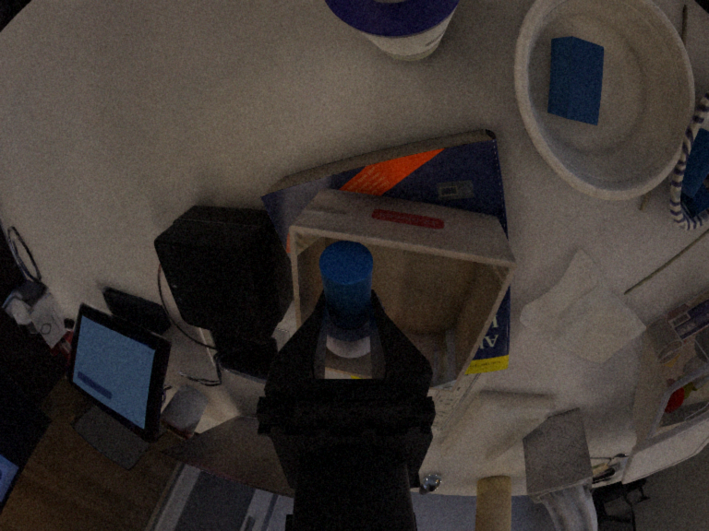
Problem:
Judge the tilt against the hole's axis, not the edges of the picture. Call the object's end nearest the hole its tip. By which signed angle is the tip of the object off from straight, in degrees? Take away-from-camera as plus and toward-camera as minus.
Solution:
+2°

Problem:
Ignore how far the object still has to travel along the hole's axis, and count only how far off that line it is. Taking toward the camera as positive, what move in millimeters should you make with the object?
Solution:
-1.6 mm

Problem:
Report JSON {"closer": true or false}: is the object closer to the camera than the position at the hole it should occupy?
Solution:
{"closer": true}
